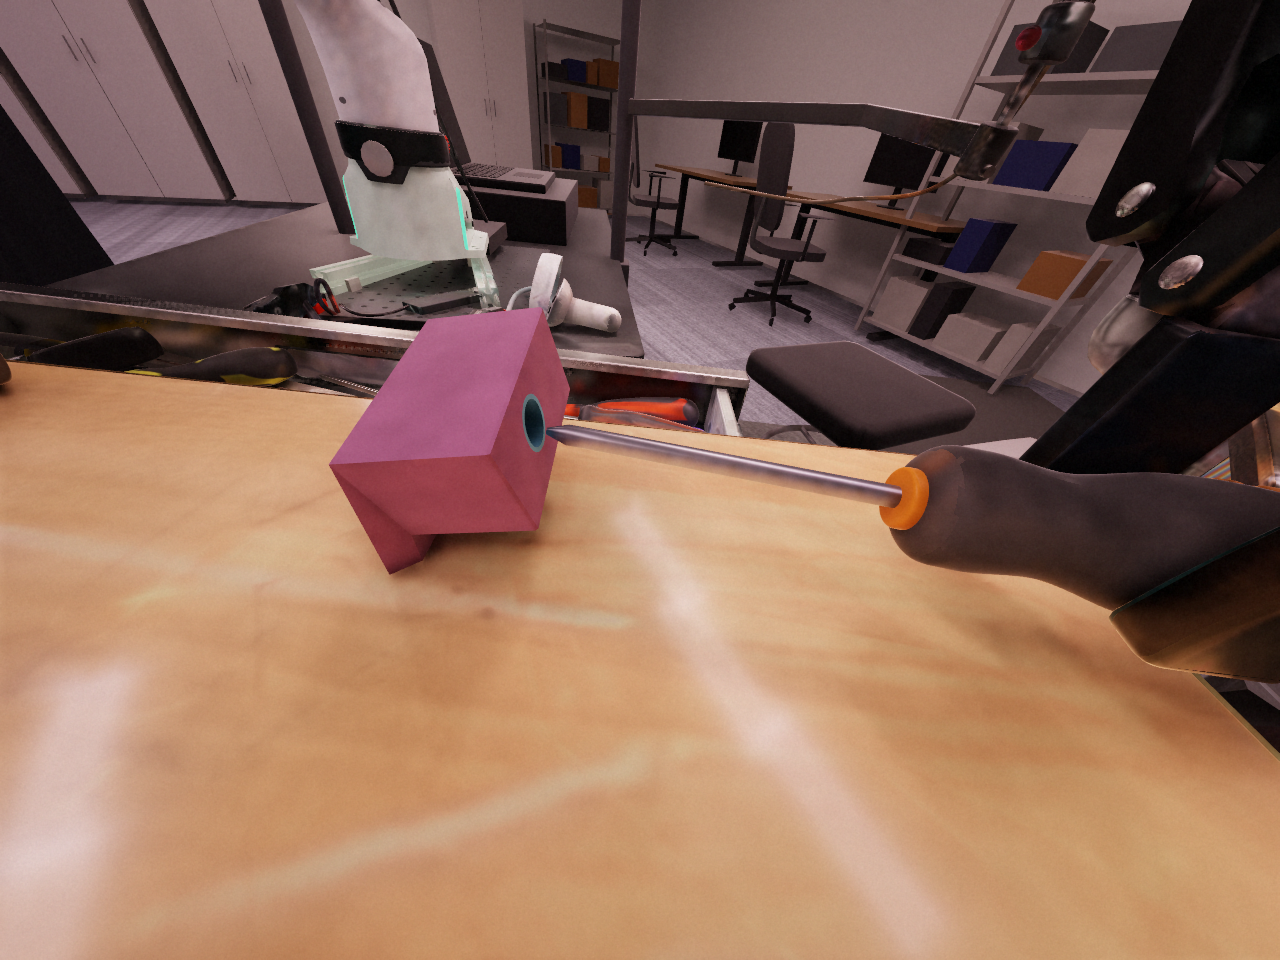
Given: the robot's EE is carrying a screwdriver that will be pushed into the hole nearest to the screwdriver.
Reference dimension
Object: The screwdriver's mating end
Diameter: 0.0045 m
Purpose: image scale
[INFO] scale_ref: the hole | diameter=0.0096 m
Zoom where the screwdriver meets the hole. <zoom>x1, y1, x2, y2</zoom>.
<zoom>500, 330, 690, 520</zoom>
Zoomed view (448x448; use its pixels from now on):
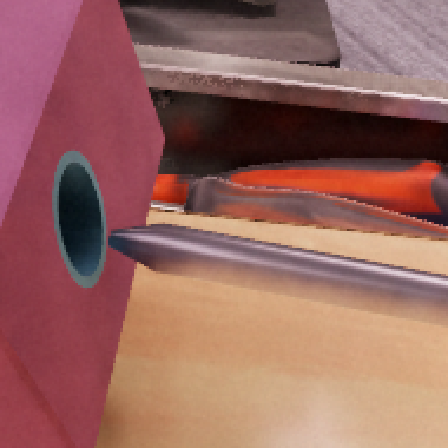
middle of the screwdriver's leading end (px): x=111, y=238
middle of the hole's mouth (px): x=81, y=219
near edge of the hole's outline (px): x=58, y=220
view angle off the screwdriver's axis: 71°
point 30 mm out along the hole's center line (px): x=436, y=194
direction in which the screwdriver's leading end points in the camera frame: [-0.98, -0.20, 0.09]
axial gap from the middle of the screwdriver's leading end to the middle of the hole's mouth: 1.6 mm
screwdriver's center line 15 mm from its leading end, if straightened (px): x=280, y=226
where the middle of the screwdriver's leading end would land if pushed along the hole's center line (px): x=94, y=239

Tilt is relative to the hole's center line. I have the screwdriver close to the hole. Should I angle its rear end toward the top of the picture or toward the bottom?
Top

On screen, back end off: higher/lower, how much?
Lower, 15°

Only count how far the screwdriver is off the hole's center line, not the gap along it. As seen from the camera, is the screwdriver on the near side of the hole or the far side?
far

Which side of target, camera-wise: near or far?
Far.
